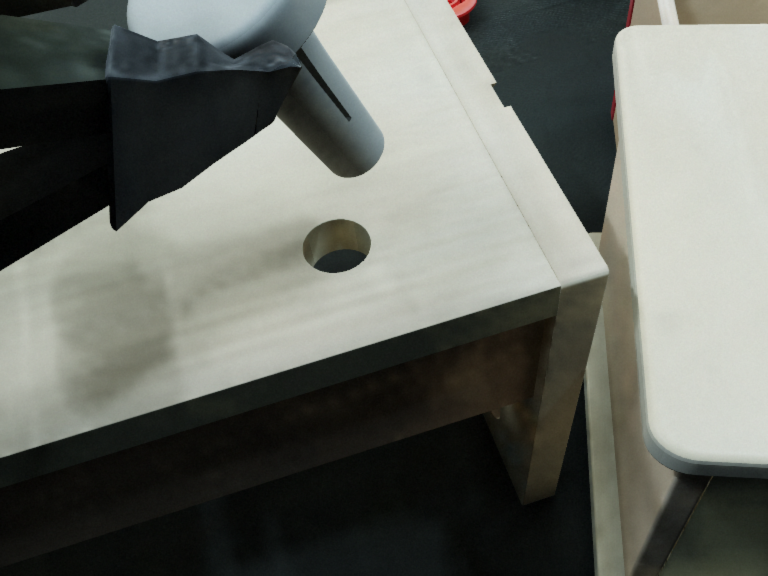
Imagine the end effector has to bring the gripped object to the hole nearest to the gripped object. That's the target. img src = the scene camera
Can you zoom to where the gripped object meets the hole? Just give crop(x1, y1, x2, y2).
crop(140, 0, 520, 380)
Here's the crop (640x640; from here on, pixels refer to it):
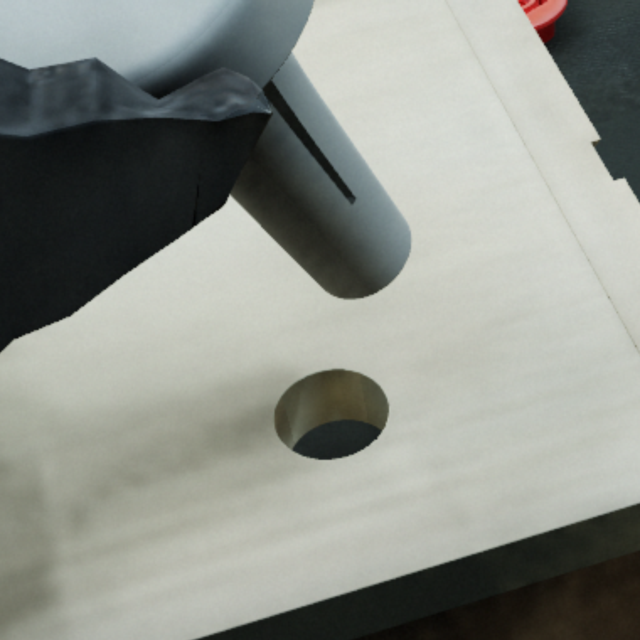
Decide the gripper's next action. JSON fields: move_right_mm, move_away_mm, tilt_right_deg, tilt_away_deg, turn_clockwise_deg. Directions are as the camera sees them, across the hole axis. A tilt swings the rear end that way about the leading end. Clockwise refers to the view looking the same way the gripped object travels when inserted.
{"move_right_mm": -8.2, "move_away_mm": -2.6, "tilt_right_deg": 20, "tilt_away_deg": 9, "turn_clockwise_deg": 0}
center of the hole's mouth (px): (331, 413)
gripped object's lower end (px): (363, 253)
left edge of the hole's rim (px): (273, 423)
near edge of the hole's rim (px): (338, 458)
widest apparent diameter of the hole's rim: 115 px
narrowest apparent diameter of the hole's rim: 88 px
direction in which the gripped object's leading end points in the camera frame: [0.40, 0.37, 0.84]
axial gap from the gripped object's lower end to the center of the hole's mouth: 26.9 mm
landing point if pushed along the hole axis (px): (385, 389)
